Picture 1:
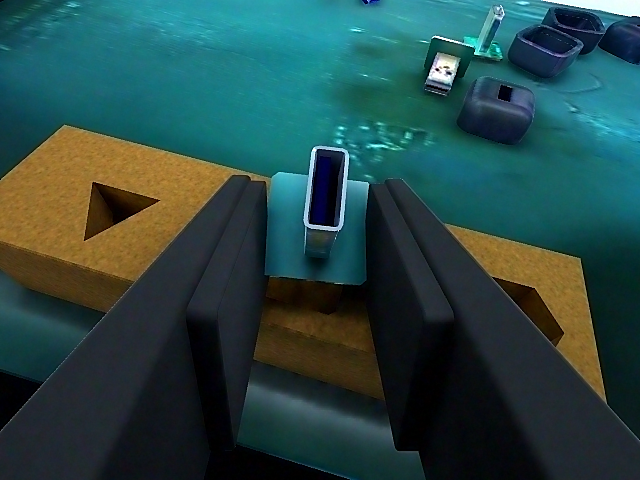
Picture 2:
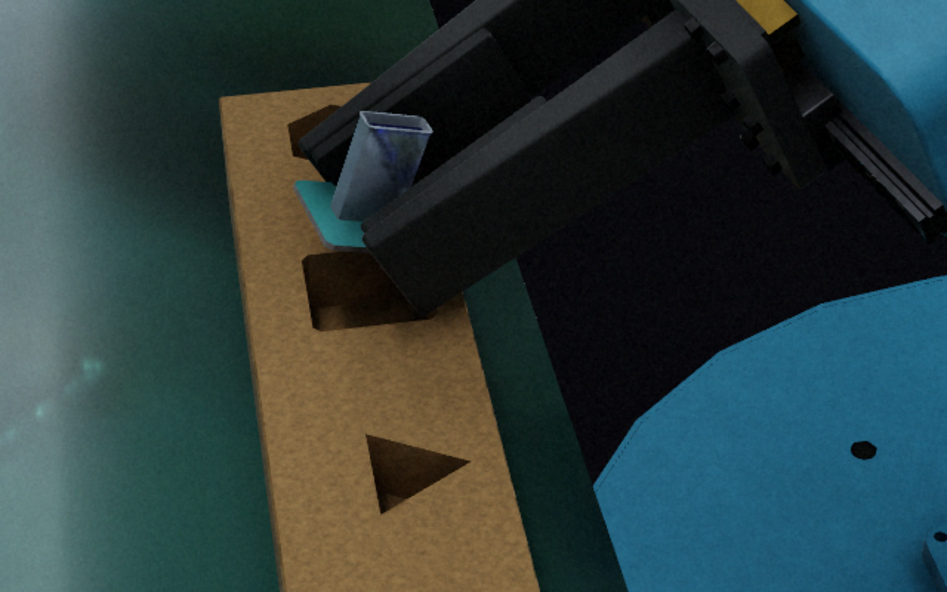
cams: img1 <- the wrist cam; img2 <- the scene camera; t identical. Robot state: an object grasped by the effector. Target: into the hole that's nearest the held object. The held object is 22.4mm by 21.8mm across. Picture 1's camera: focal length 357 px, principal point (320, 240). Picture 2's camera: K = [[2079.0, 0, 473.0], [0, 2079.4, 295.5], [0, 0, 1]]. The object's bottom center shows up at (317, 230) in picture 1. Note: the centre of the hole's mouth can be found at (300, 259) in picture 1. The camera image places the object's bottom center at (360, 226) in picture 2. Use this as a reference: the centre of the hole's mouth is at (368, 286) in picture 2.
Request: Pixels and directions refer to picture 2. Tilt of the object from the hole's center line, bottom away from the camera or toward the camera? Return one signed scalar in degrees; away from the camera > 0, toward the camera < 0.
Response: -7

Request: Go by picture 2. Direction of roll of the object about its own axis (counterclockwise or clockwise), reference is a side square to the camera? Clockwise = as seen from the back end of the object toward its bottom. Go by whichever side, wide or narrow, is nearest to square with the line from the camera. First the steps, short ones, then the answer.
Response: Across its bottom, its midline runs from (306, 222) to (413, 229)
Square to the camera, that would run from (304, 206) to (416, 245)
So it's rolled about 29° counterclockwise
=> counterclockwise

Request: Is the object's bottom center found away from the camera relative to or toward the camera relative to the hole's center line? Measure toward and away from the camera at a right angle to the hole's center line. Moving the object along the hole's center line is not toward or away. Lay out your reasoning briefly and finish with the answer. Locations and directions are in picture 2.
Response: Picture 2: bottom at (360, 226), hole at (368, 286)
Picture 1: bottom at (317, 230), hole at (300, 259)
Let g be the gap along the axis, d the offset away from picture 2's camera, and s the offset to the right in picture 2
s ≈ -0.9 mm
In picture 2 it looks 11.4 mm out along the axis: 0.77 g + 0.64 d = 11.4
In picture 1 it looks 3.2 mm across the axis (right is positive): 0.94 d - 0.35 s = 3.2
Solving: g = 12.3 mm, d = 3.1 mm
=> away

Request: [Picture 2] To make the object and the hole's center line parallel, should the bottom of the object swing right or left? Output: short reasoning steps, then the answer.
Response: Bottom at (360, 226)
20 mm back along its center line: (391, 136)
If it were straight, that would be at (356, 139)
The difference has a component of 35.6 px right
At about 5.46 px/mm, that's 35.6 / 5.46 = 6.5 mm
Its back end leans asin(6.5 / 20) = 19° that way, so its bottom points left
=> right

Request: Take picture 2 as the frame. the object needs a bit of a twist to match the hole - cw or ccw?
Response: cw

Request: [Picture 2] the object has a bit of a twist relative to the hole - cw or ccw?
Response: ccw

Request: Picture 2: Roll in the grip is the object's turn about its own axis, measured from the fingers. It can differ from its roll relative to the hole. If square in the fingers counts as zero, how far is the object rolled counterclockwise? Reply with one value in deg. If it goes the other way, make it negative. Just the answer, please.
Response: -5
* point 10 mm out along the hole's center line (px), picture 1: (301, 234)
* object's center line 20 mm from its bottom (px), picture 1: (323, 193)
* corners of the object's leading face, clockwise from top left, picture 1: (273, 176), (371, 187), (364, 287), (258, 276)
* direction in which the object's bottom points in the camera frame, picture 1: [-0.06, 0.26, 0.96]
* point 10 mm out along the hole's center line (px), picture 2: (366, 245)
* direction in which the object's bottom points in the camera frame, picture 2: [-0.31, 0.81, 0.50]
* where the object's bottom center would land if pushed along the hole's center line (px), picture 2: (363, 276)
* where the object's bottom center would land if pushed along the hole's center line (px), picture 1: (314, 260)

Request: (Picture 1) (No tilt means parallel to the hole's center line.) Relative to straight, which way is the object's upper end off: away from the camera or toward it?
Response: Its upper end is off toward the camera.

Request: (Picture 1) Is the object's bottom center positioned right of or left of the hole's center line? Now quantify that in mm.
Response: right, 3.3 mm

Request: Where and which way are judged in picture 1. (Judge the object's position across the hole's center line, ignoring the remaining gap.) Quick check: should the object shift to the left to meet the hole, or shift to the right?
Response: It should shift to the left.
